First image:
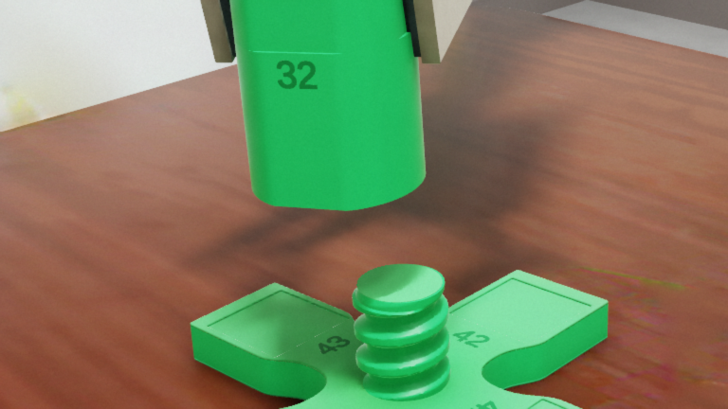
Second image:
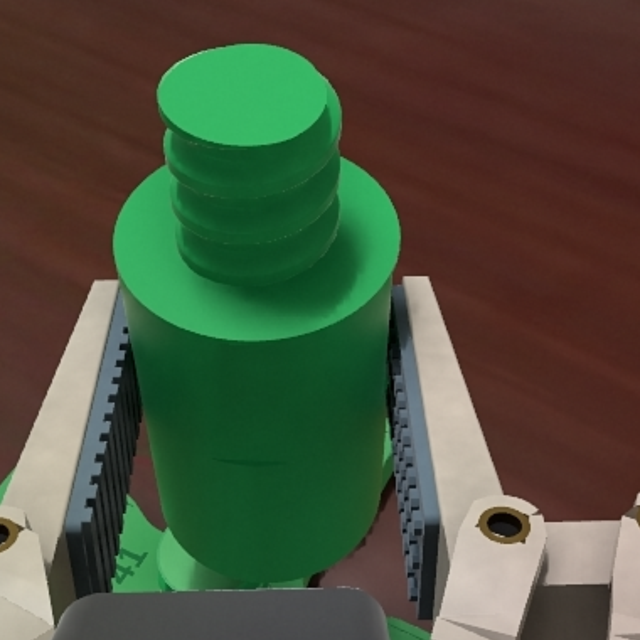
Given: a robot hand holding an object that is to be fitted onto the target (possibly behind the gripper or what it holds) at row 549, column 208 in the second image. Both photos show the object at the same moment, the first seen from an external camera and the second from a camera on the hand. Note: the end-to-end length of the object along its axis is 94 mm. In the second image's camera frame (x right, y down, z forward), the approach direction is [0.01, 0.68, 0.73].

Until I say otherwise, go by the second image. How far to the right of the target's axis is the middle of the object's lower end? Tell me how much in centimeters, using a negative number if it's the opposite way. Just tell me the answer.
1.4

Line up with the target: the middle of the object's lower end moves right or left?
Left

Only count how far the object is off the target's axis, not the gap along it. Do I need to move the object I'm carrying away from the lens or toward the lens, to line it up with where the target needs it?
I need to move it away from the lens.
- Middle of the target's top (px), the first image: (400, 282)
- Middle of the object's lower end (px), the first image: (338, 177)
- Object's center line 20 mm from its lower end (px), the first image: (331, 99)
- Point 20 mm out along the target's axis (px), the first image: (397, 208)
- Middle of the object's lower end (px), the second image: (271, 482)
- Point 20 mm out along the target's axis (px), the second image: (198, 497)
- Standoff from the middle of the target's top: 2.6 cm
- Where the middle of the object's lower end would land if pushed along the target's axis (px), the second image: (278, 552)
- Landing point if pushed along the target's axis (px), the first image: (344, 276)
